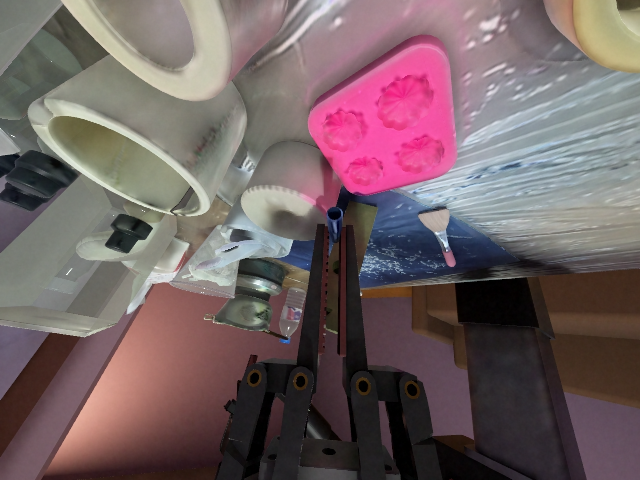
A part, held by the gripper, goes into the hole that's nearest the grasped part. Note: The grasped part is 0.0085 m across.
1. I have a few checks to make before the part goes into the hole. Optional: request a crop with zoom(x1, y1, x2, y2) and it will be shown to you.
zoom(260, 180, 360, 280)
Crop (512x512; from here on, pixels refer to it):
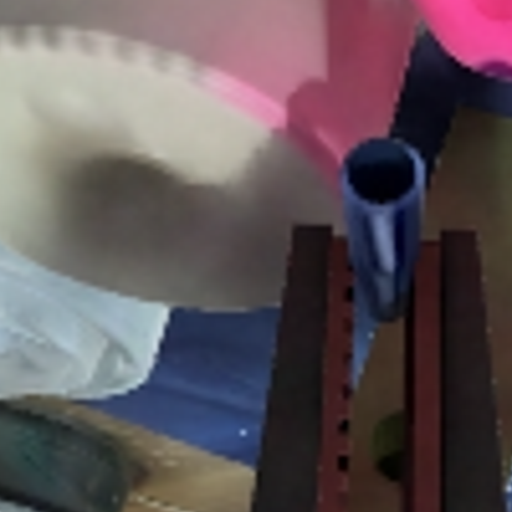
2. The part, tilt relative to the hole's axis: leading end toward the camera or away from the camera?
away
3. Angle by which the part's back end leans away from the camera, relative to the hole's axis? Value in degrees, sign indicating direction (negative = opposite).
-7.9
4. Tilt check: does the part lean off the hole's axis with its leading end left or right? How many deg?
right, 0.9°
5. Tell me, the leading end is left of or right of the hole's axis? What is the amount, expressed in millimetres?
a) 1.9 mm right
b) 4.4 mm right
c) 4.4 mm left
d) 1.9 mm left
c
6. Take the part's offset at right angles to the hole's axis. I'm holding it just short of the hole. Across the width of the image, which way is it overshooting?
To the left.
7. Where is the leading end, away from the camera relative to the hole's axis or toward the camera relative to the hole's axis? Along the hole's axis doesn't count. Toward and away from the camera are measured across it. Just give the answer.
away
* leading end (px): (386, 304)
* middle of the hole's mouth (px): (407, 447)
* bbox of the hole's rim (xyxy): [368, 410, 446, 484]
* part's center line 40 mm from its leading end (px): (381, 173)
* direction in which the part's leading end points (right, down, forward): [0.09, 0.33, 0.94]
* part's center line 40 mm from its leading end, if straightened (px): (391, 127)
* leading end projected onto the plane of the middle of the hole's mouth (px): (383, 413)
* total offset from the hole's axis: 7.3 mm
